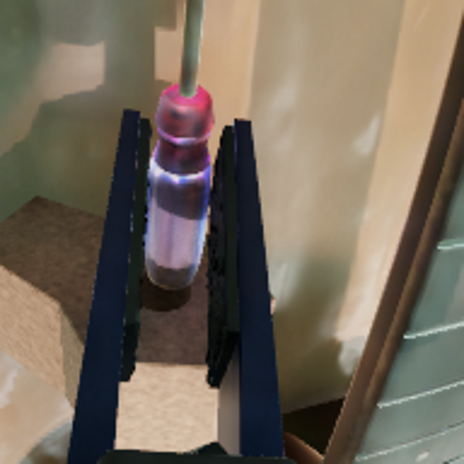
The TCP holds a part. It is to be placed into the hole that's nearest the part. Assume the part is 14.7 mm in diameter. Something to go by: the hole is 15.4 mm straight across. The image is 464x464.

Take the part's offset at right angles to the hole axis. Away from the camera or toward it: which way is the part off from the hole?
away

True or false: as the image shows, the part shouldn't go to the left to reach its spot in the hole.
False

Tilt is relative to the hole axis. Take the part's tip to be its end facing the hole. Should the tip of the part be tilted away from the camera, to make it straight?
No
